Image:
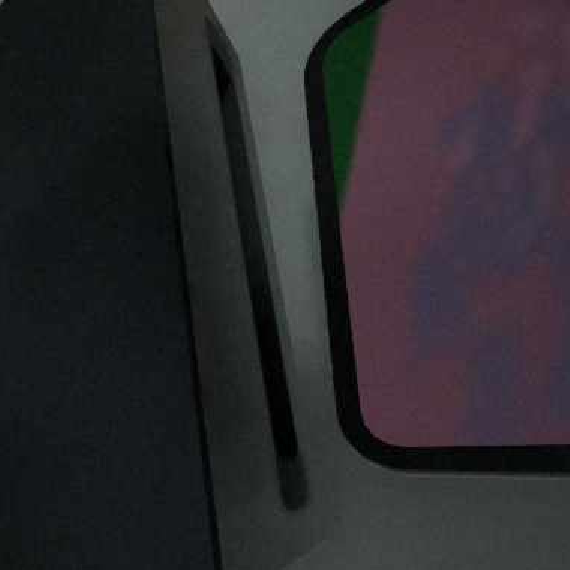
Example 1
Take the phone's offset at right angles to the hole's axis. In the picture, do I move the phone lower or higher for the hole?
Move it higher in the picture.
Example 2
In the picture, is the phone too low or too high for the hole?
It's too low in the picture.
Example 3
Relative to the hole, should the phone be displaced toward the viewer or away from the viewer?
Toward the viewer
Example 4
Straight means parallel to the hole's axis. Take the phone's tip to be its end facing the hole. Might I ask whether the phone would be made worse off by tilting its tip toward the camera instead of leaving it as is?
No
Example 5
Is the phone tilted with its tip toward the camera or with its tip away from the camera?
It's tilted 9° with its tip away from the camera.
